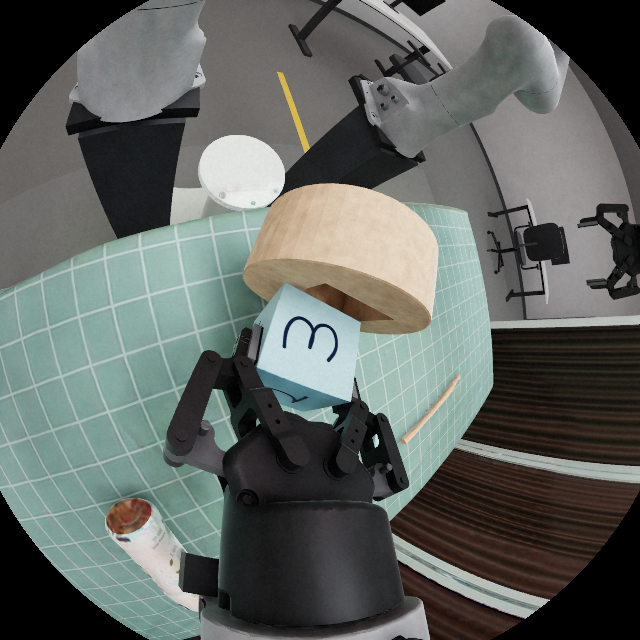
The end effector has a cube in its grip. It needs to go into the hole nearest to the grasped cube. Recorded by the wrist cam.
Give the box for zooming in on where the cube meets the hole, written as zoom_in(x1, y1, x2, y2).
zoom_in(180, 220, 410, 450)
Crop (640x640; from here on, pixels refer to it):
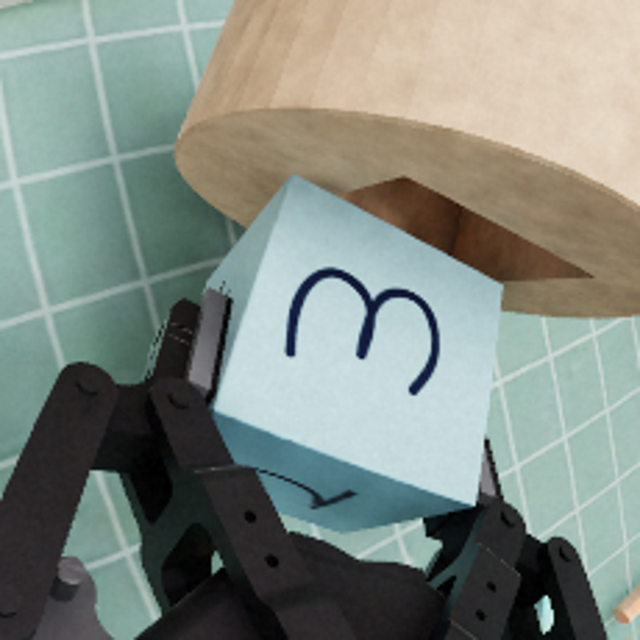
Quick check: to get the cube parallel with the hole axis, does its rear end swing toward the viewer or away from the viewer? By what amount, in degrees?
away, 21°
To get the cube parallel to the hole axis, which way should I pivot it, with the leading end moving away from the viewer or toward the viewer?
toward
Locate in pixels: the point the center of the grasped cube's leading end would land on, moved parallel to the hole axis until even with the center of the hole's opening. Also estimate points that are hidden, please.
(357, 234)
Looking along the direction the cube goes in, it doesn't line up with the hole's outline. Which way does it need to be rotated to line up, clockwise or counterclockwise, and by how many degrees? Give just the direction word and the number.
clockwise 8
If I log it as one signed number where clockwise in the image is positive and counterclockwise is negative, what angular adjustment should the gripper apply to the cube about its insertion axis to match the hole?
8°
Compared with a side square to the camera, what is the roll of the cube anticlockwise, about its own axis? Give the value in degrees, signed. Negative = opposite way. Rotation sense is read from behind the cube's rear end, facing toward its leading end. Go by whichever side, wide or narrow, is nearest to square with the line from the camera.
-21
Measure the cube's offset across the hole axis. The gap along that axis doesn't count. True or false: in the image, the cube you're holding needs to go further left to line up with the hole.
False
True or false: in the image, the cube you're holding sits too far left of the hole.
True
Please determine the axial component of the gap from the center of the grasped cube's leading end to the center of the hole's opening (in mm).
15.4 mm
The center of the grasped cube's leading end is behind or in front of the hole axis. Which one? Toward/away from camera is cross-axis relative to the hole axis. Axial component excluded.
behind
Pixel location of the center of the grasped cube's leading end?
(344, 281)
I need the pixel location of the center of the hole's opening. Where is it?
(429, 242)
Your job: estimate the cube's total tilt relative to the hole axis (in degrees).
21°
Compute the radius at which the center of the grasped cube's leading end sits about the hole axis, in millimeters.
25.3 mm
